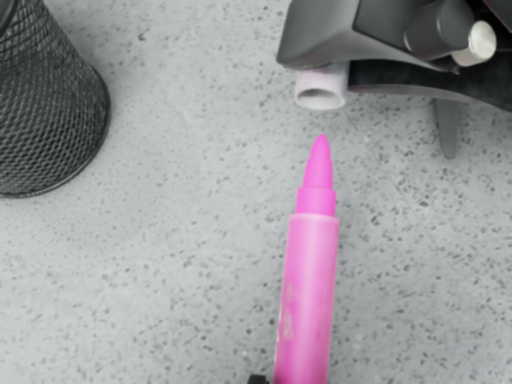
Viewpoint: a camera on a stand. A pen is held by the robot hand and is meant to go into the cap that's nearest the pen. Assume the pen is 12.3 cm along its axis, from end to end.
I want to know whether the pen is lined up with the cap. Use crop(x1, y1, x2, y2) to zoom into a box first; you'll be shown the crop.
crop(190, 50, 380, 240)
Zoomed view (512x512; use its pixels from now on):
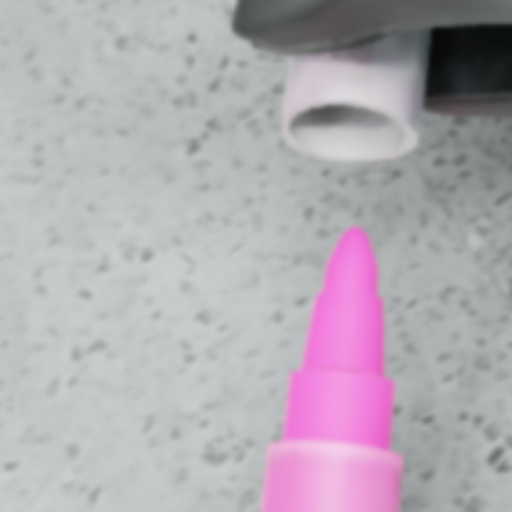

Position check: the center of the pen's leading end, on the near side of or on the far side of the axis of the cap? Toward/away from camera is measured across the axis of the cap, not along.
Far side

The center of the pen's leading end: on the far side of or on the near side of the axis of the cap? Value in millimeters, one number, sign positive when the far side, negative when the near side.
+8

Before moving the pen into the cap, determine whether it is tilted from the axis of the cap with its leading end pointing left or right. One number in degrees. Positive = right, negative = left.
-1

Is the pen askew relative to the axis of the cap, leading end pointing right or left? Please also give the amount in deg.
Left, 1°

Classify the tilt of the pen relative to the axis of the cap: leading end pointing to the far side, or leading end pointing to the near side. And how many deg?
Near side, 8°
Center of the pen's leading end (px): (356, 228)
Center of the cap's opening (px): (346, 133)
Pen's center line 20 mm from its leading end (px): (340, 404)
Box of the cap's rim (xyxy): [289, 105, 404, 159]
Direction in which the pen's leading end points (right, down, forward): [0.11, -0.98, 0.15]
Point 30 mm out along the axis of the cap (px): (314, 397)
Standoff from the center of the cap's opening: 7 mm
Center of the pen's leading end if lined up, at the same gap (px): (339, 196)
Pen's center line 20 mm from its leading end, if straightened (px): (336, 398)
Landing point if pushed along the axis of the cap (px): (363, 167)
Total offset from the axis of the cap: 8 mm
